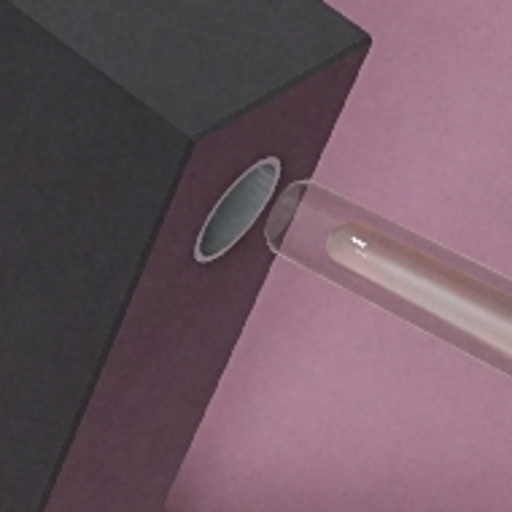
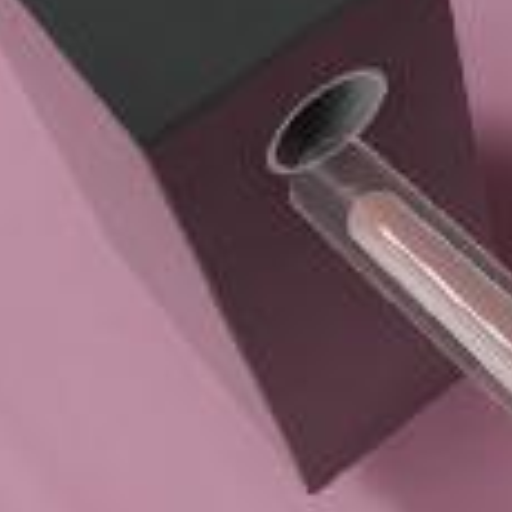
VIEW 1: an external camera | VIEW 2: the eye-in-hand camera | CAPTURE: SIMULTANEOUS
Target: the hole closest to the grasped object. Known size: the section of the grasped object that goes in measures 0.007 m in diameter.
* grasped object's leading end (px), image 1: (282, 211)
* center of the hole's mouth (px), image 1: (237, 210)
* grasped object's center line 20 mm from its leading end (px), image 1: (491, 317)
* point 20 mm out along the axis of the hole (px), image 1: (417, 346)
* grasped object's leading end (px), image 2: (320, 166)
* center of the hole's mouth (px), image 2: (327, 122)
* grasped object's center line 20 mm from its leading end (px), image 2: (499, 331)
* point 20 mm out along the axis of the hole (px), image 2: (486, 306)
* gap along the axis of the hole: 5.3 mm
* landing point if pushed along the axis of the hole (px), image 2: (278, 117)
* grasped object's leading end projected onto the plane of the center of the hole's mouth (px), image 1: (234, 174)
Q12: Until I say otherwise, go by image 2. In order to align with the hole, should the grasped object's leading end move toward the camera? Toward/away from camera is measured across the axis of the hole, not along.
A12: no
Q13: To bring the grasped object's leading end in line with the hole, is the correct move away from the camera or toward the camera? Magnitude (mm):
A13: away, 6.3 mm
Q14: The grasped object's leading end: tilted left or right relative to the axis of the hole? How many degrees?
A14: left, 5.8 deg
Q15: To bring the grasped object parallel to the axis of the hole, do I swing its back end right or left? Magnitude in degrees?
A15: left, 5.8 deg
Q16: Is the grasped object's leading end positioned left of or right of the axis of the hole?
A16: left
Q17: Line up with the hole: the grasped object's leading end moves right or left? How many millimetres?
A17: right, 2.6 mm
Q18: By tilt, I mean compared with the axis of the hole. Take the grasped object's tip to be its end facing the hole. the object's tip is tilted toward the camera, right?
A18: no
